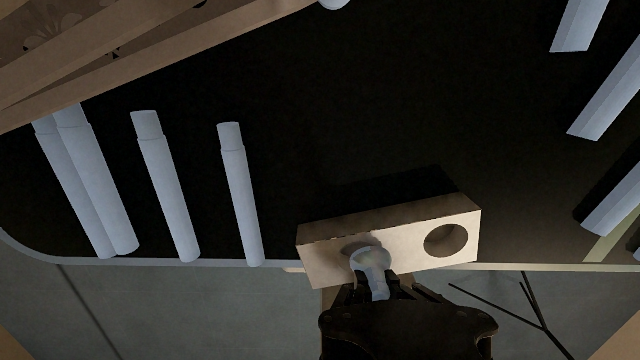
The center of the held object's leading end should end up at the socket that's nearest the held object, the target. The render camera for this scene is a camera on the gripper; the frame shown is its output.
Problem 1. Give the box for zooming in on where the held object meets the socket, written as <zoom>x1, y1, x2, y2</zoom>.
<zoom>290, 180, 420, 310</zoom>
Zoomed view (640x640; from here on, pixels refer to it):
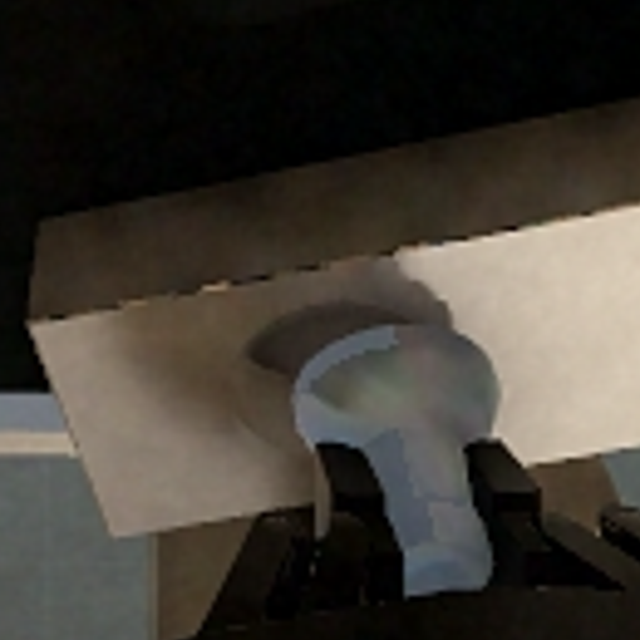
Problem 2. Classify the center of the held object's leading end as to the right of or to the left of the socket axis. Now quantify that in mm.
right, 9.9 mm
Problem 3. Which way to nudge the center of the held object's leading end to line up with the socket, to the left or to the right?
left
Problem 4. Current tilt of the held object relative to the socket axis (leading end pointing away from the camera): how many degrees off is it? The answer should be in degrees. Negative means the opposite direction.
-8.3
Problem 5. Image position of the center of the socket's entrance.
[333, 382]
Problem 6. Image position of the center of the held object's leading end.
[393, 390]
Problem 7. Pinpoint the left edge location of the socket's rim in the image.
[232, 403]
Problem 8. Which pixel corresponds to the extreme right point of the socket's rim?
[437, 361]
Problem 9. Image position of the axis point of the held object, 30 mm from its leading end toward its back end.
[433, 560]
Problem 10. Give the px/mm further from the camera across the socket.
4.1
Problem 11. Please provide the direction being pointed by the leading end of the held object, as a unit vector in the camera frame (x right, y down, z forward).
[-0.02, -0.57, 0.82]
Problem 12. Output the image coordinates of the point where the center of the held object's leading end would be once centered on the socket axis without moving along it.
[337, 401]
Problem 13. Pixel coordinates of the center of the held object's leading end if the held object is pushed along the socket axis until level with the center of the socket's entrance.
[388, 371]
